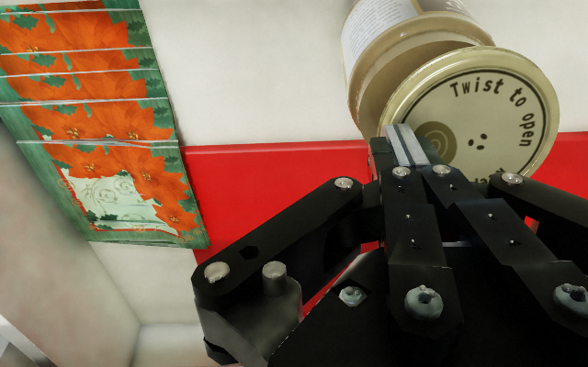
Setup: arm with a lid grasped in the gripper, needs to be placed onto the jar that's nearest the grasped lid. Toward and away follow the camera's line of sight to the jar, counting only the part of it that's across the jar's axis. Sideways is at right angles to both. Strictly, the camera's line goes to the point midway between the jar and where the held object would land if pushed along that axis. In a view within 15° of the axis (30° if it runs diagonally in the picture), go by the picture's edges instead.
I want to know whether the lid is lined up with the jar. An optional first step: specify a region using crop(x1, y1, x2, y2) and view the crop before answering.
crop(268, 0, 588, 320)
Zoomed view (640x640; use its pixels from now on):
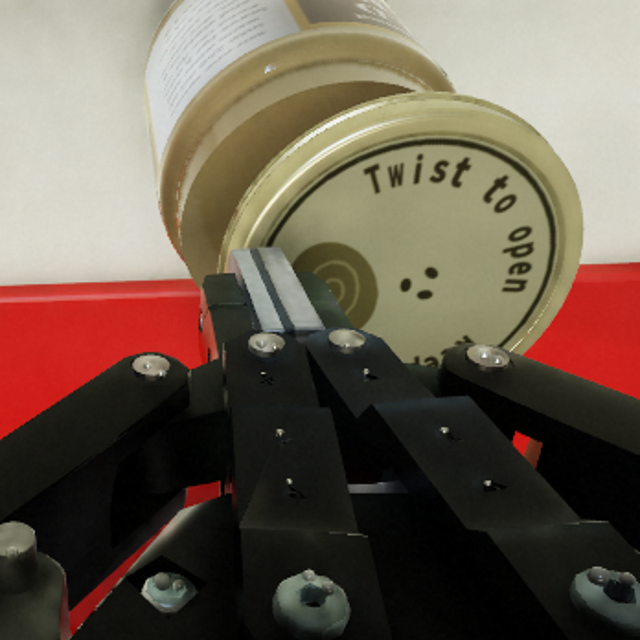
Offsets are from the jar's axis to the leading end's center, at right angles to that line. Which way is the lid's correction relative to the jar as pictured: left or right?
Left
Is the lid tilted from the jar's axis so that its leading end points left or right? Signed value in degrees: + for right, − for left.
-4.9
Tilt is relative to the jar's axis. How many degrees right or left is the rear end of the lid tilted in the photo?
4.9° right.
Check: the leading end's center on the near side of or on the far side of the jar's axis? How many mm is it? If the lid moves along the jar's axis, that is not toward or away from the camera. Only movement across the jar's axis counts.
6.2 mm to the far side
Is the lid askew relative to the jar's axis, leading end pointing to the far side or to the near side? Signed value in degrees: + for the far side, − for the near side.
8.0
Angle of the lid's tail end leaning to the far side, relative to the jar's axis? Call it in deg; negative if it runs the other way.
-8.0
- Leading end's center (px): (387, 263)
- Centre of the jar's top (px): (325, 221)
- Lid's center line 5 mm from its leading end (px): (395, 274)
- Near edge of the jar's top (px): (269, 104)
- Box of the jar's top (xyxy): [180, 82, 479, 330]
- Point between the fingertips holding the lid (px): (248, 293)
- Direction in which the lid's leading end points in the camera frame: [0.02, -0.55, 0.84]
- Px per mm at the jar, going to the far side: 3.5
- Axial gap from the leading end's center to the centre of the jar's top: 15.4 mm
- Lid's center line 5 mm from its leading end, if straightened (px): (394, 277)
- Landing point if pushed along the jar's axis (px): (368, 225)
